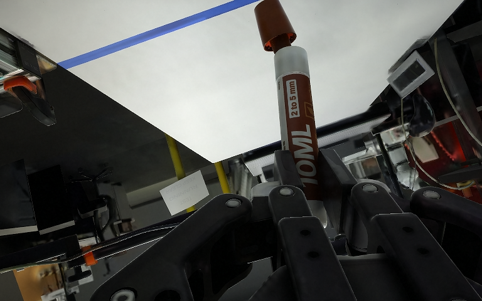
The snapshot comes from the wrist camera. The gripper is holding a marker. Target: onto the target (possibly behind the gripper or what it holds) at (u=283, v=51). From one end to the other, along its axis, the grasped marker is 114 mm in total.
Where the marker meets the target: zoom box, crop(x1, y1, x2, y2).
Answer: crop(250, 30, 350, 130)
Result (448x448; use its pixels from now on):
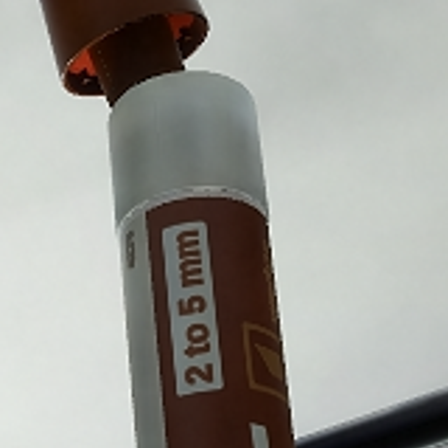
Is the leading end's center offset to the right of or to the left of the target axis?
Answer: Right
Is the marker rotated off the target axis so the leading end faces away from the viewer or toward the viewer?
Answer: Away
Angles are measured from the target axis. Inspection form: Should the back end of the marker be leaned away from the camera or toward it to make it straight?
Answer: The back end should be leaned 15° away from the camera.
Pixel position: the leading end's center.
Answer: [181, 116]
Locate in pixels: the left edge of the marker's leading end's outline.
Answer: [109, 132]
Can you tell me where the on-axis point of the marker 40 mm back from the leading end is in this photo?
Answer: [211, 417]
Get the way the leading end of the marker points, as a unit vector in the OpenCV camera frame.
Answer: [-0.04, -0.93, 0.37]
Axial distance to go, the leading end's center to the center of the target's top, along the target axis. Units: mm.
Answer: 4 mm
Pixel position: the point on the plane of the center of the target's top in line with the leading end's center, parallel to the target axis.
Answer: [170, 86]
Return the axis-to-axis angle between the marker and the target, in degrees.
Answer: 20 deg
